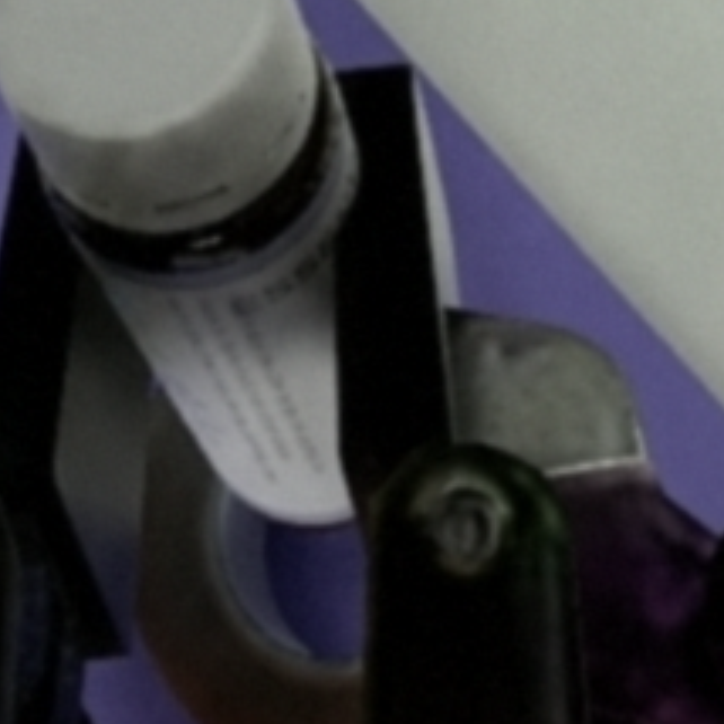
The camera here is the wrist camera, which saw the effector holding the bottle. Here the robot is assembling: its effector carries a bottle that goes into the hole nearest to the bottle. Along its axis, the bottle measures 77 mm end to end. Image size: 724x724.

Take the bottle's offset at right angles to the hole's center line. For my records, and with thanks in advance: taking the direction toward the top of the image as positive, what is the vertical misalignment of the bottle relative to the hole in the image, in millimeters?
+5.1 mm

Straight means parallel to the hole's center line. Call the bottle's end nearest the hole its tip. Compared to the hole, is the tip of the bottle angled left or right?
Left.

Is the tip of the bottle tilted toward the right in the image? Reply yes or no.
no

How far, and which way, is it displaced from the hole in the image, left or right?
6.2 mm right

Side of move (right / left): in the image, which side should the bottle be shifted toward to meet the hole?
Left

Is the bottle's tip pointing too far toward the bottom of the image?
Yes

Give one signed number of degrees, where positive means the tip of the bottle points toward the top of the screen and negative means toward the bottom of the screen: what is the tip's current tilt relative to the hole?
-8

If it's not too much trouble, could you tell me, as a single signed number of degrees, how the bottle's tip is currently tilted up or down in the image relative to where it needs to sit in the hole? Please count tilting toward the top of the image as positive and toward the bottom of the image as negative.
-8°
